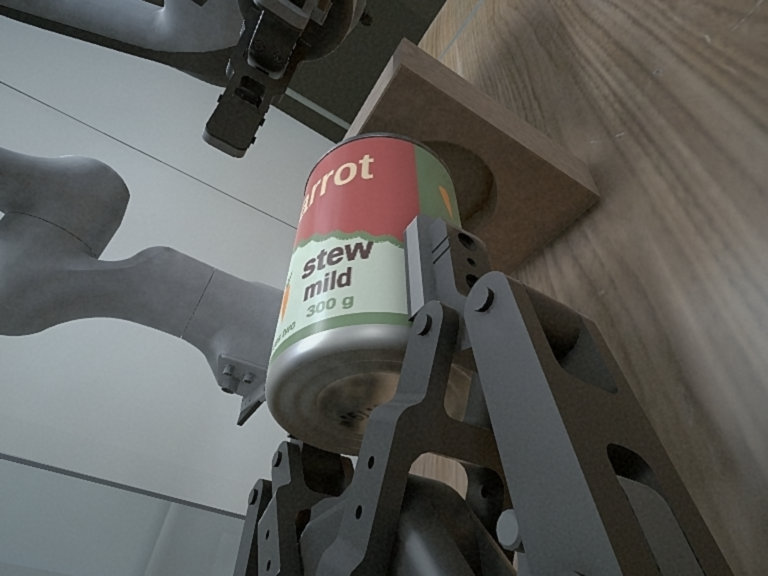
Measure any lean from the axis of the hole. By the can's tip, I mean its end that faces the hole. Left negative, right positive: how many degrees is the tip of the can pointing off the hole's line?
-4°
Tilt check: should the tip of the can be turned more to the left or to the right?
right
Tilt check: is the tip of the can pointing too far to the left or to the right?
left
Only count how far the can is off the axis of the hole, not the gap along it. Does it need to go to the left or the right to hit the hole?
right
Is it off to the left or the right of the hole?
left
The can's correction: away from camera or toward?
Away from the camera.
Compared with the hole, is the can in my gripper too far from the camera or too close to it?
It's too close to the camera.
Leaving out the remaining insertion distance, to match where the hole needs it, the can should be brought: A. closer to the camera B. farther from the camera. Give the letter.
B
